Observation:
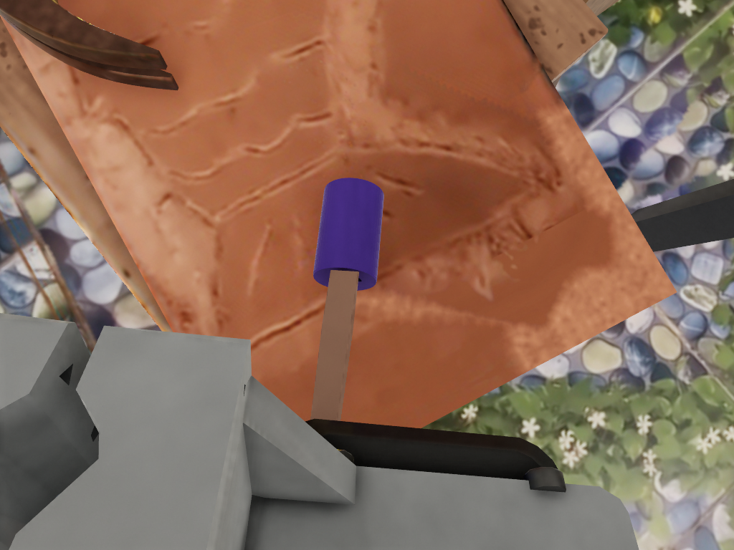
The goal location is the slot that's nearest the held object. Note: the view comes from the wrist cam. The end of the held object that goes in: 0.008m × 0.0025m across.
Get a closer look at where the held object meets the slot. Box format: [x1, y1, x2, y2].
[280, 250, 440, 410]
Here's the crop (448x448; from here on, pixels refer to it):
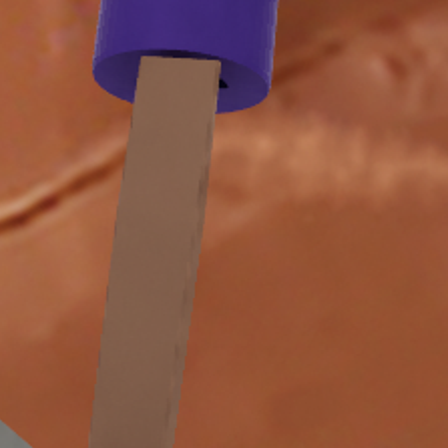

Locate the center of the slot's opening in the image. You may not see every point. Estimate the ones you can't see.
[180, 83]

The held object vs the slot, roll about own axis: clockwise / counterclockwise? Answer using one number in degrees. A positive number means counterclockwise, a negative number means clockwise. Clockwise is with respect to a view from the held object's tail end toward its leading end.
-6

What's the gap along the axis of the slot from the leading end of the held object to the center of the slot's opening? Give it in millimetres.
0.7 mm

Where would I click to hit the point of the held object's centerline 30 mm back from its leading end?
[139, 378]

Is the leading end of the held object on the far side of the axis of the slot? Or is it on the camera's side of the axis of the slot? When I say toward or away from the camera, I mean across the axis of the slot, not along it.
camera's side

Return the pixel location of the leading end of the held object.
[180, 59]

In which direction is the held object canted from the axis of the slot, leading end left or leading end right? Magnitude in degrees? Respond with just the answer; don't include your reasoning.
right, 1°

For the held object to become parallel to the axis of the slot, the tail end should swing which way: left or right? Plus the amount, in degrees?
right, 1°

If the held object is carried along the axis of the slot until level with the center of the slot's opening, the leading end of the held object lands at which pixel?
[181, 52]

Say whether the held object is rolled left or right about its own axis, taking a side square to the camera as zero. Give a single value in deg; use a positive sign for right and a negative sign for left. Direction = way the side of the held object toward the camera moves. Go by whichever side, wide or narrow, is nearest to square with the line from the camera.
-19

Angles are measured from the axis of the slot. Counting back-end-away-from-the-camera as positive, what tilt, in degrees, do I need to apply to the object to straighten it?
-10 degrees

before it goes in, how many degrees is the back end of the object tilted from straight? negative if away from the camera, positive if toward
-10°

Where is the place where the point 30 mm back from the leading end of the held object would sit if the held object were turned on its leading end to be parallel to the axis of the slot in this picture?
[145, 374]

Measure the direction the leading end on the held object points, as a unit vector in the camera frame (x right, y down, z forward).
[0.12, -0.97, 0.20]
